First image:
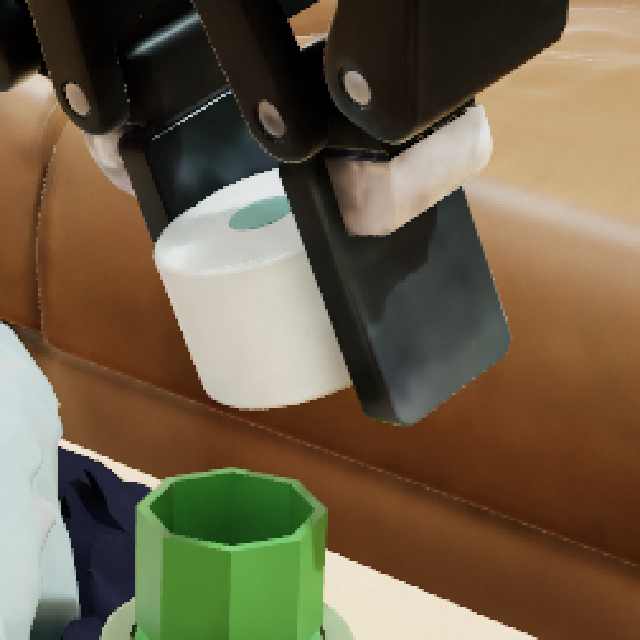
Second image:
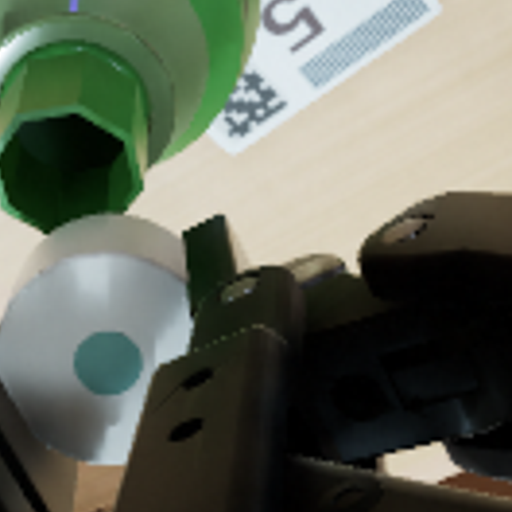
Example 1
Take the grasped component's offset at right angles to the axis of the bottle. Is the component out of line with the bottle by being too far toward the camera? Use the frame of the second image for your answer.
No
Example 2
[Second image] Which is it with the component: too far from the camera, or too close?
Too far from the camera, 10.8 mm.
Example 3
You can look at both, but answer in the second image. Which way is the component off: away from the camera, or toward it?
away
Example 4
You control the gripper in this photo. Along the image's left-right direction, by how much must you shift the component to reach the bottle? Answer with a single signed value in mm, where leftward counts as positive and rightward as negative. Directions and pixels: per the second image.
+9.5 mm
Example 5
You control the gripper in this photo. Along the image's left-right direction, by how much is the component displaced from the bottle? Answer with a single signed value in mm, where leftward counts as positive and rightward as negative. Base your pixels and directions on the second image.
-9.5 mm
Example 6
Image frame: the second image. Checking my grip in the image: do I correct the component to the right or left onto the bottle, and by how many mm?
Left, 9.5 mm
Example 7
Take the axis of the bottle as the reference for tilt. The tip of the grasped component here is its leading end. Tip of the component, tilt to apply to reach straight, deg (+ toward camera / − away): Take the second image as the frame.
20°
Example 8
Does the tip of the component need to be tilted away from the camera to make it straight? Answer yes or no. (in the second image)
no
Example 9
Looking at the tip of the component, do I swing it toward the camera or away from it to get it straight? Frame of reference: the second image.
Toward
